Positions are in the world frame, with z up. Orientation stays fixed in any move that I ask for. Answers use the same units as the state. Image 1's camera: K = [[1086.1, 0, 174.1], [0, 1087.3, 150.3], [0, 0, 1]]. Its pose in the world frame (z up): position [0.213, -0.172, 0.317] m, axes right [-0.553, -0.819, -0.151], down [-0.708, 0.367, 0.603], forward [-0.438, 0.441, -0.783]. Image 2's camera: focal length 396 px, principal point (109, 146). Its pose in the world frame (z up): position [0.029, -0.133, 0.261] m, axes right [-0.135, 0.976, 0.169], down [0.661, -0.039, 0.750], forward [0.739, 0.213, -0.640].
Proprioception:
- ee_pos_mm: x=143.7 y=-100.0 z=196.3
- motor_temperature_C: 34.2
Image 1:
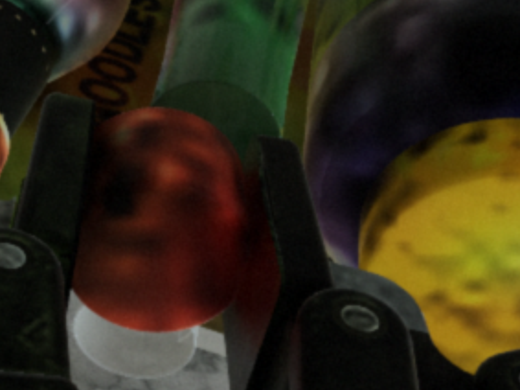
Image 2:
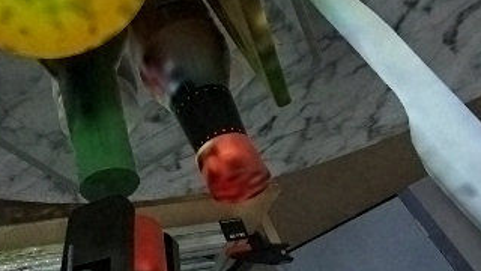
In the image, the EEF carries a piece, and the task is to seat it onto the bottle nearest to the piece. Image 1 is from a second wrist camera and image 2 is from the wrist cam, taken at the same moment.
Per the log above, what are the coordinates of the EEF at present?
x=143.7 y=-100.0 z=196.3
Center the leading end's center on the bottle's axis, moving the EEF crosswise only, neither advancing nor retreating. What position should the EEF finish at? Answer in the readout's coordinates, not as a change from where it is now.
x=138.0 y=-103.5 z=196.3
